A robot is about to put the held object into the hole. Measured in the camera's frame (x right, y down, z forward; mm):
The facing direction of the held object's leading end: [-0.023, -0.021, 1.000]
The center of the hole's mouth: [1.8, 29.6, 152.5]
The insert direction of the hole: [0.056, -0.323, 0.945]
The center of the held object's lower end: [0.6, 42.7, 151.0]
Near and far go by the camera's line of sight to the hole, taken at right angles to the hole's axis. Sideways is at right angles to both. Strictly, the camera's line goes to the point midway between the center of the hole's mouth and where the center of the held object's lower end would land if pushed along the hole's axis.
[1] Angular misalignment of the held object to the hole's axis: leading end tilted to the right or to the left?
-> Left

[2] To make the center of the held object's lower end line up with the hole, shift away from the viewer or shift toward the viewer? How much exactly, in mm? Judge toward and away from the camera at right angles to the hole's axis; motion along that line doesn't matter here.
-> Toward, 11.9 mm

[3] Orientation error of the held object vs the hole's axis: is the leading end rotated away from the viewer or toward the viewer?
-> Away
